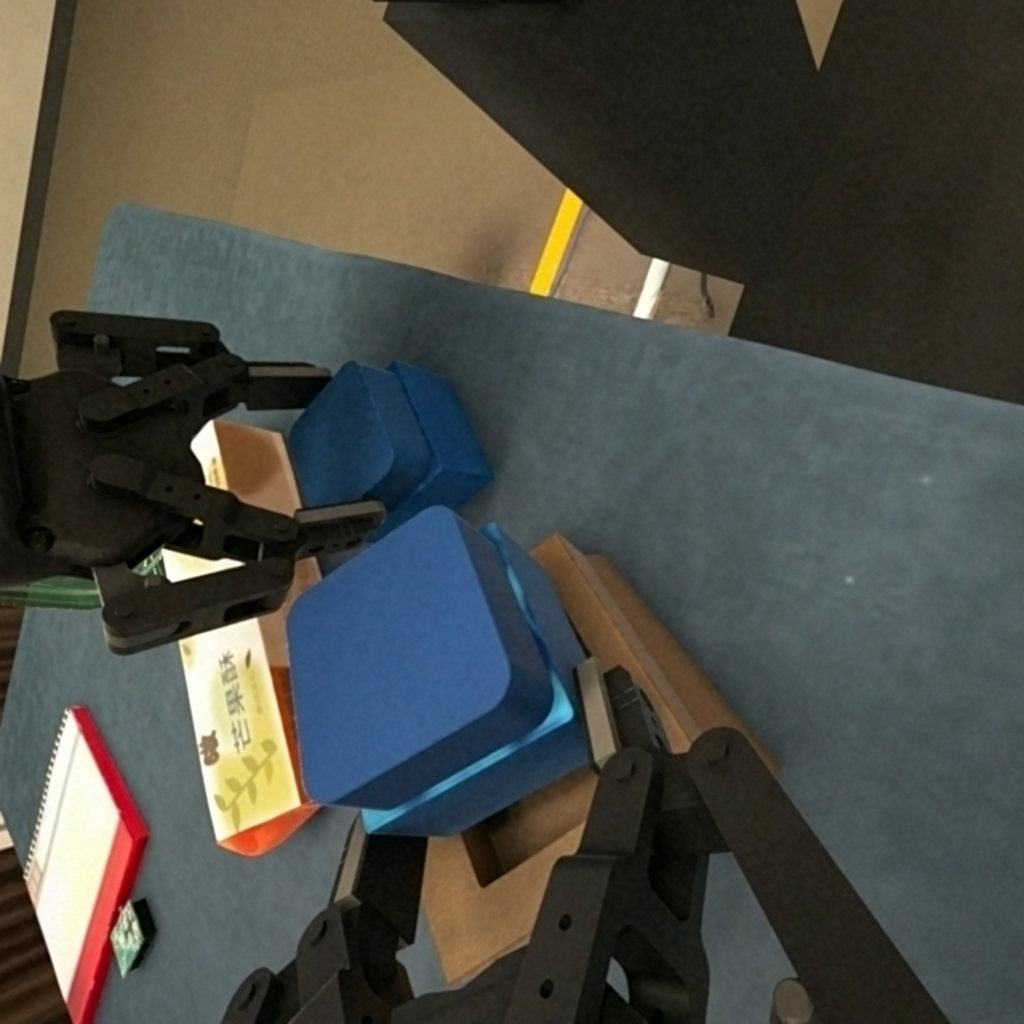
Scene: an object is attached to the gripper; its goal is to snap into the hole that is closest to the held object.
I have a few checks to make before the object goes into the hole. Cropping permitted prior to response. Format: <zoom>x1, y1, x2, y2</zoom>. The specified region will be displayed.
<zoom>180, 390, 800, 1010</zoom>
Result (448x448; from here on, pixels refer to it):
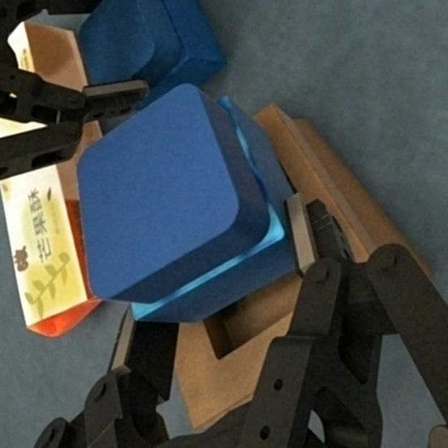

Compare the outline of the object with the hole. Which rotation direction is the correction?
Counterclockwise

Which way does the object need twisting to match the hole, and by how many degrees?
Counterclockwise, 4.8°

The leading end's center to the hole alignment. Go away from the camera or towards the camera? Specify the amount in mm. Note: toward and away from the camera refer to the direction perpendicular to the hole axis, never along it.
Towards, 6.5 mm

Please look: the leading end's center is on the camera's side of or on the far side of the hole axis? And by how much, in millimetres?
Far side, 6.5 mm

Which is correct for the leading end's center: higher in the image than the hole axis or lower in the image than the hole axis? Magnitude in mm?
Higher, 9.0 mm

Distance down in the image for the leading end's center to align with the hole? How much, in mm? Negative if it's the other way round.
9.0

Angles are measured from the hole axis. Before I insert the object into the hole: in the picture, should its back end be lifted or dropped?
Dropped

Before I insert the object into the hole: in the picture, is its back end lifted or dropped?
Lifted

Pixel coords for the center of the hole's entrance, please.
[245, 245]

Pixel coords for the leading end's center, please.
[230, 219]

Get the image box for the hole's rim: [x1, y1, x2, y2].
[166, 144, 347, 361]

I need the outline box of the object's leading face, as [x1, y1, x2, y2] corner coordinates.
[159, 127, 322, 325]

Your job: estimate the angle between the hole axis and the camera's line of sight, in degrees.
28.7°

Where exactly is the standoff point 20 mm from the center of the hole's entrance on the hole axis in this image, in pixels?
[222, 239]

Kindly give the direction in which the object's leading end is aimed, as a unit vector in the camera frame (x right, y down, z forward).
[0.47, 0.45, 0.76]

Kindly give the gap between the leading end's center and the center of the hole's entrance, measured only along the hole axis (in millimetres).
7.0 mm

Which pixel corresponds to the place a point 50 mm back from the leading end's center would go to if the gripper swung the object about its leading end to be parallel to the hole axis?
[160, 197]

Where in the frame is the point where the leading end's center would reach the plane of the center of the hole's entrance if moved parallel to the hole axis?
[238, 221]

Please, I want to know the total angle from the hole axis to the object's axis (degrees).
3.4°
